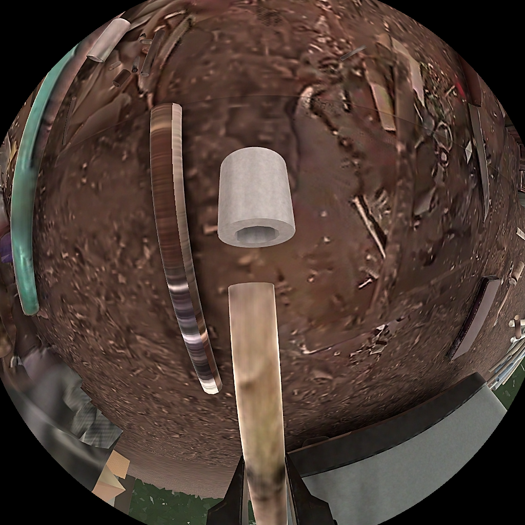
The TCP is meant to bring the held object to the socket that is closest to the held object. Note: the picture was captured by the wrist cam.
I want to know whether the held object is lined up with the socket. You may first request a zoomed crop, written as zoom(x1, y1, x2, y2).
zoom(130, 210, 390, 470)
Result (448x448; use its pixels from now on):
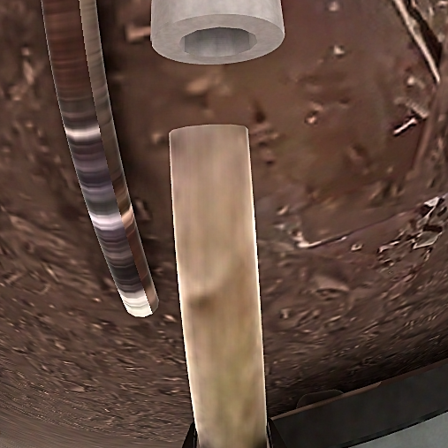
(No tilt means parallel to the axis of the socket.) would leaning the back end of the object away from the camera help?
yes
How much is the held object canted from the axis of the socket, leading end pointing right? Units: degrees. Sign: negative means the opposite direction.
0
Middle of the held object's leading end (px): [208, 131]
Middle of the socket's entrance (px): [218, 43]
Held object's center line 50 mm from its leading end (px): [223, 335]
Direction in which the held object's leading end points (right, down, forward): [-0.07, -0.96, 0.27]
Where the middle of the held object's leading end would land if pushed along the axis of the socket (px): [204, 45]
